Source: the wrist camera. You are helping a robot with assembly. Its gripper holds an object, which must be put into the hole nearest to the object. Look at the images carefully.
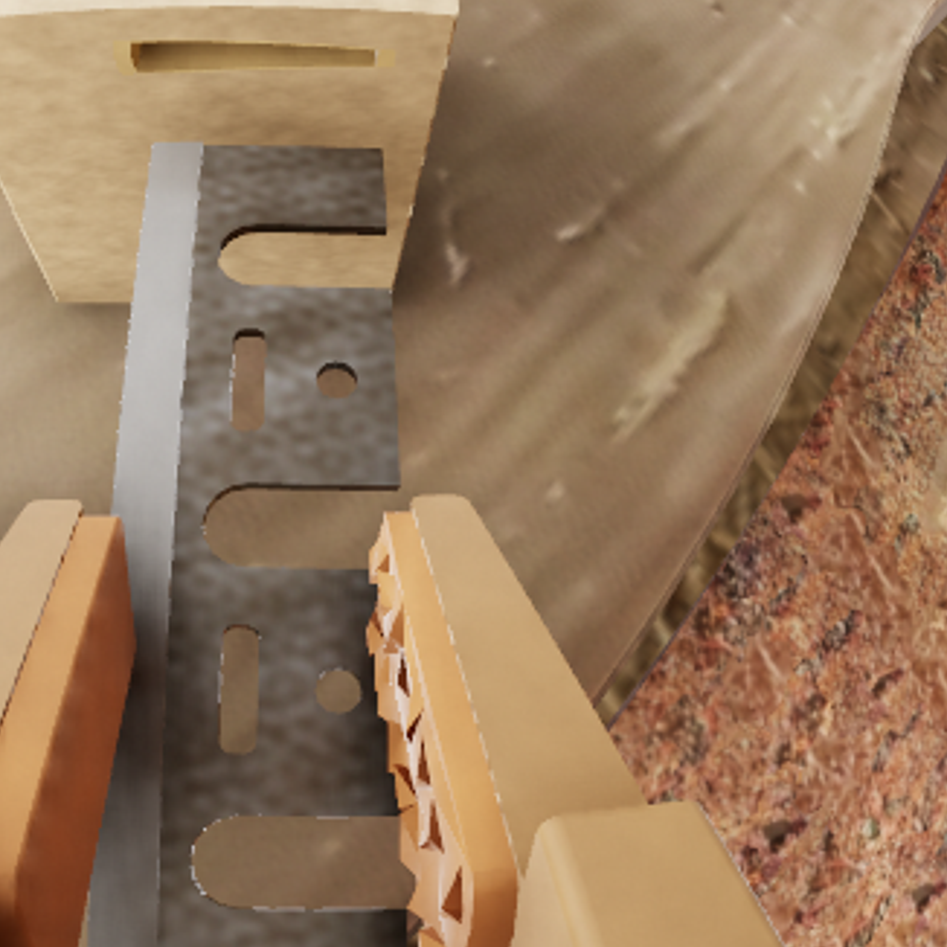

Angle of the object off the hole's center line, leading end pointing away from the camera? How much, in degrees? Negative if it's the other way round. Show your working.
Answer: If it were straight, the object would be seen about 53° from end-on
It's seen about 47° from end-on
Its tail end leans 53 - 47 = 6° towards the camera, so its leading end points away from the camera
Answer: 6
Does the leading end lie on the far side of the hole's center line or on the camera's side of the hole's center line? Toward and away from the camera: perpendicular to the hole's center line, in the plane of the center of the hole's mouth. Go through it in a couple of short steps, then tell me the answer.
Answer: Leading end at [266, 150], hole at [253, 56]
Gap along the axis ≈ 10.0 mm
Pushed straight in, it lands at [269, 80]
Its miss has a component of 24.0 px away from the camera
Scale that way ≈ 5.85 px/mm
Offset = 24.0 / 5.85 = 4.1 mm
Answer: far side
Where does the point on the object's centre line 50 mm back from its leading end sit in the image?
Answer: [252, 618]
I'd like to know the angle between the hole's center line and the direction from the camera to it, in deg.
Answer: 47°
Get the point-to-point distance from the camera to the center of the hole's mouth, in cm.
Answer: 10.1 cm
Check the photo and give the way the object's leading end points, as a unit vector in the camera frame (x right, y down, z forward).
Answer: [0.01, -0.92, 0.38]
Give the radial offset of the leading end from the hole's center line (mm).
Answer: 4.5 mm
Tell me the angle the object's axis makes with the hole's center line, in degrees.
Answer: 6°
